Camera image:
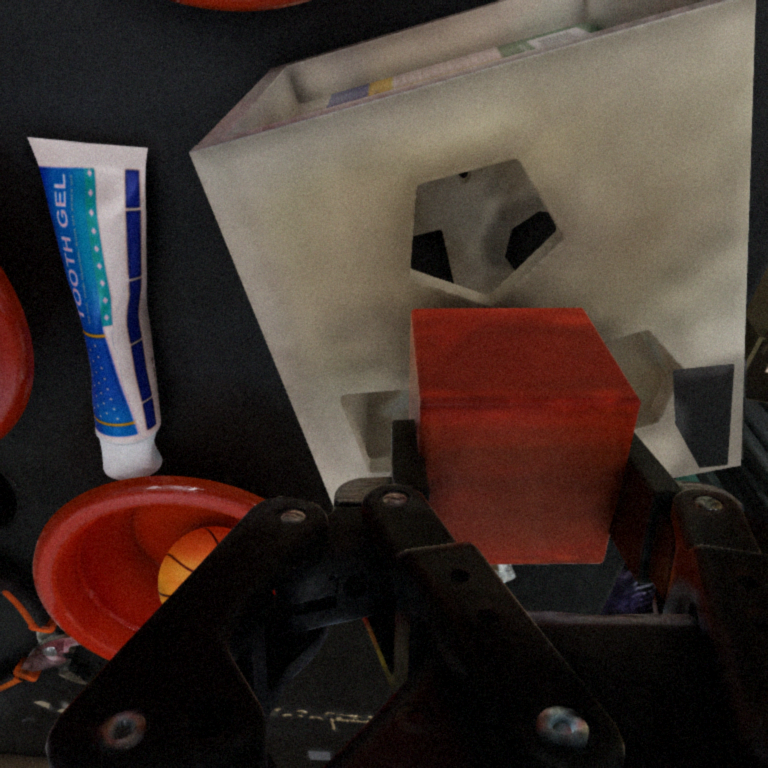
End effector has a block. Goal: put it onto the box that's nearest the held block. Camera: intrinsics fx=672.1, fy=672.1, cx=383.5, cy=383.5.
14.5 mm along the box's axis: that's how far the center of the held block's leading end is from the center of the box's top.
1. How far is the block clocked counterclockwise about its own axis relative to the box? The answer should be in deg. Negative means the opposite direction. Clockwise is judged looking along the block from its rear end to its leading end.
-15
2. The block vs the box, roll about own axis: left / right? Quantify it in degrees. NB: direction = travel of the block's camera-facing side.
right, 15°
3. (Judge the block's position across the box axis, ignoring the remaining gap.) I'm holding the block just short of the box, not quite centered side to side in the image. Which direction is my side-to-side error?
Leftward.
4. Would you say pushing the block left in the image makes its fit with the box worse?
Yes
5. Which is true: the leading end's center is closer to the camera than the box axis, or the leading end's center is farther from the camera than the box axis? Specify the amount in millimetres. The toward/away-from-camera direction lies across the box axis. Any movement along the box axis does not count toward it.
farther, 7 mm
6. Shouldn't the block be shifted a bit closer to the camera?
Yes
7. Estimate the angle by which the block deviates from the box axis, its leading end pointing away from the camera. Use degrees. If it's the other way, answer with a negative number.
1
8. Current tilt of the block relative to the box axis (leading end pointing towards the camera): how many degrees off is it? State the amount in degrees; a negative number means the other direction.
-1
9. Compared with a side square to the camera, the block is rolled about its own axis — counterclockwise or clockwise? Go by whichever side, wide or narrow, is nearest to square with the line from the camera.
clockwise
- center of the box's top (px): [503, 331]
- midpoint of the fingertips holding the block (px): [501, 447]
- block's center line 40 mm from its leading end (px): [515, 473]
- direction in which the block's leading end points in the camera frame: [-0.01, -0.52, 0.85]
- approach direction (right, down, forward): [0.00, -0.55, 0.84]
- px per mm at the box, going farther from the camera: 3.0
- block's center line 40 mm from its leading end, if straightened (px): [512, 477]
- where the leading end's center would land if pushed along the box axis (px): [484, 357]
